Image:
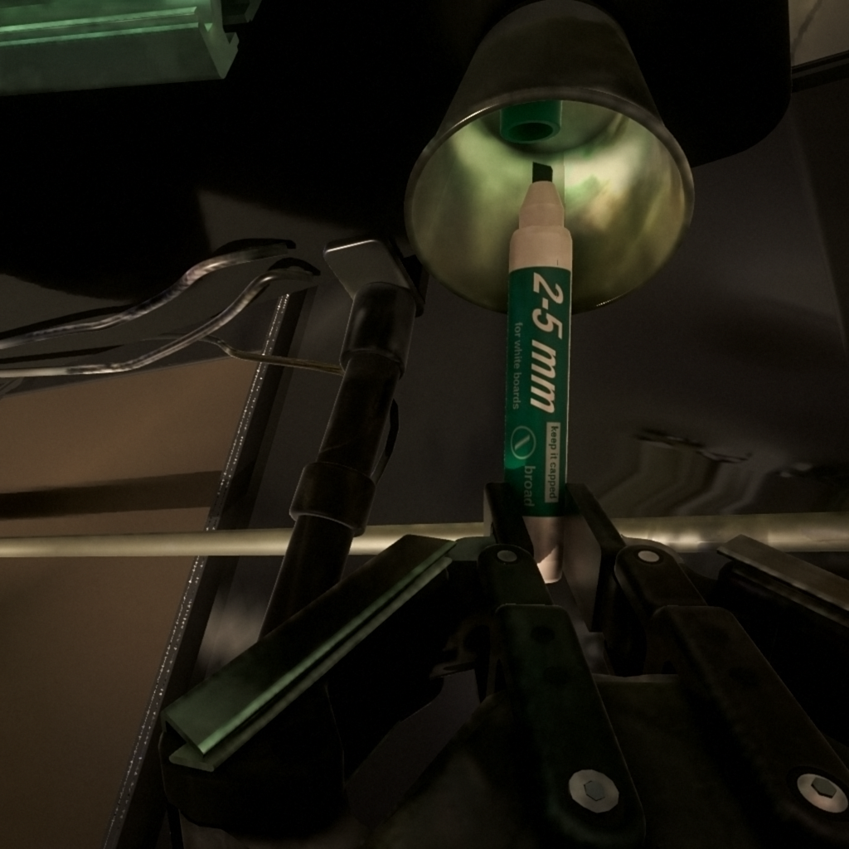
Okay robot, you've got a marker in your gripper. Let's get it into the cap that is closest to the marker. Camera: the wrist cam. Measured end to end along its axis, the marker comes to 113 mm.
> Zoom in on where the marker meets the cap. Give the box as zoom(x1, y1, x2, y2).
zoom(460, 60, 660, 260)
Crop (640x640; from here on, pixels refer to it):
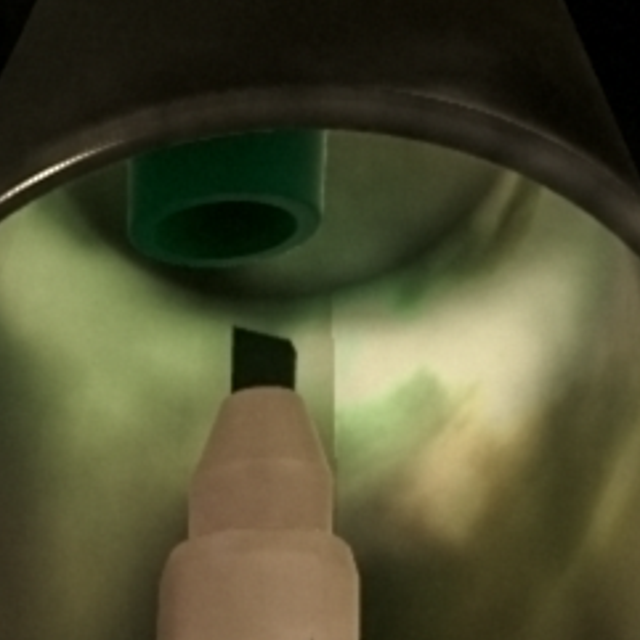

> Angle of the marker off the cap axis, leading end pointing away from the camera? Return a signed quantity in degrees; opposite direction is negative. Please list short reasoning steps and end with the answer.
If it were straight, the marker would be seen about 71° from end-on
It's seen about 66° from end-on
Its rear end leans 71 - 66 = 5° towards the camera, so its leading end points away from the camera
Answer: 5

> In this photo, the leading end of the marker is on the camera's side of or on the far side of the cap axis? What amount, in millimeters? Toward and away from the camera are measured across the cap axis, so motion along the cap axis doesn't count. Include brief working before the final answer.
Leading end at [257, 327], cap at [224, 230]
Gap along the axis ≈ 8.7 mm
Pushed straight in, it lands at [258, 223]
Its miss has a component of 5.0 px towards the camera
Scale that way ≈ 4.66 px/mm
Offset = 5.0 / 4.66 = 1.1 mm
Answer: 1.1 mm to the camera's side

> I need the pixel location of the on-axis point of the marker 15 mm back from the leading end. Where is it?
[253, 502]

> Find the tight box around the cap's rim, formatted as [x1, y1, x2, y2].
[151, 200, 297, 259]

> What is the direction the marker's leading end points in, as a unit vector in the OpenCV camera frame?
[0.03, -1.00, 0.01]
